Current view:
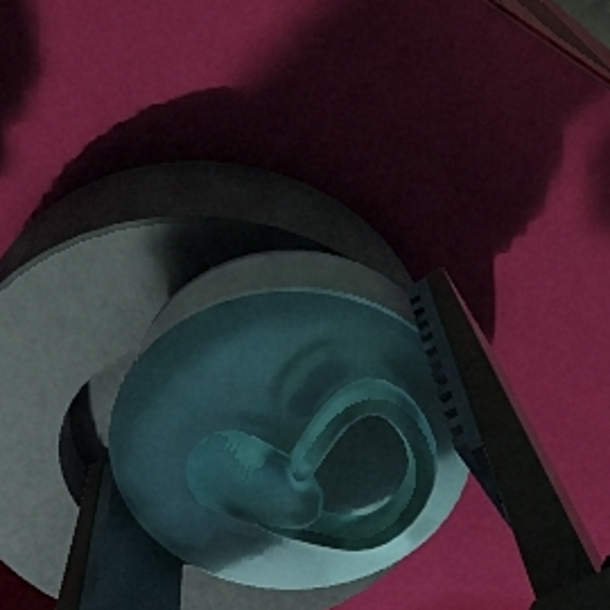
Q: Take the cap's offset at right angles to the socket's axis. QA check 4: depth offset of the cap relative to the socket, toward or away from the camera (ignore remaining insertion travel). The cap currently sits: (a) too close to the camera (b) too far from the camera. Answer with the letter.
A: a

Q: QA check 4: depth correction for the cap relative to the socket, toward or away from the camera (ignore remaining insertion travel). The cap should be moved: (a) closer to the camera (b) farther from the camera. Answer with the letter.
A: b

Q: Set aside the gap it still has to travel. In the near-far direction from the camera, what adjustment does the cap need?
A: Move it farther from the camera.

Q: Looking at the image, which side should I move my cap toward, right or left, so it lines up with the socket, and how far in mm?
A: Left, 19 mm

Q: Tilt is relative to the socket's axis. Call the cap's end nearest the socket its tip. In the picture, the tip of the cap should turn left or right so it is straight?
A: left

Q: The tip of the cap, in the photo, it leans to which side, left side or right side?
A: right
